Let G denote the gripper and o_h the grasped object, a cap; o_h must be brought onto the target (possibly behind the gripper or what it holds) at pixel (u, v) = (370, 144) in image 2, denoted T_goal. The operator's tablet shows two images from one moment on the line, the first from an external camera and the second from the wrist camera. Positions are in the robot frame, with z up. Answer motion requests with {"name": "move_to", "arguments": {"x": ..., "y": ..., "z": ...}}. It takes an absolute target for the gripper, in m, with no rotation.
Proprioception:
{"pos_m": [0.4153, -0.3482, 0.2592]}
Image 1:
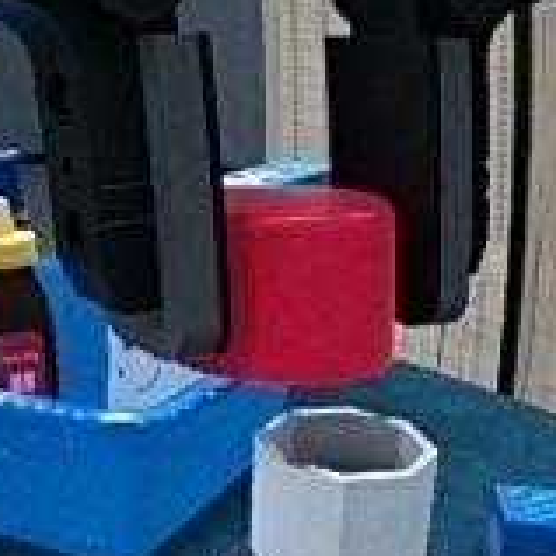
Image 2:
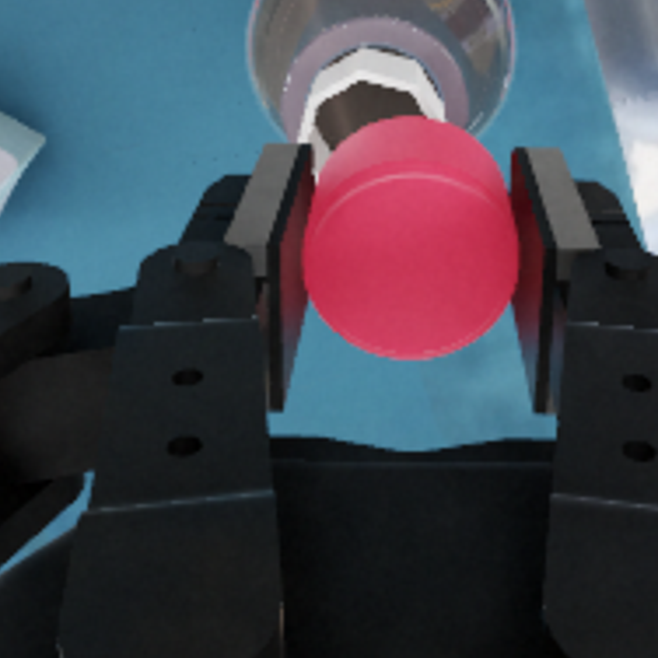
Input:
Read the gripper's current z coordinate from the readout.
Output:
0.2592

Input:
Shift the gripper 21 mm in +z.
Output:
{"name": "move_to", "arguments": {"x": 0.4153, "y": -0.3482, "z": 0.2802}}
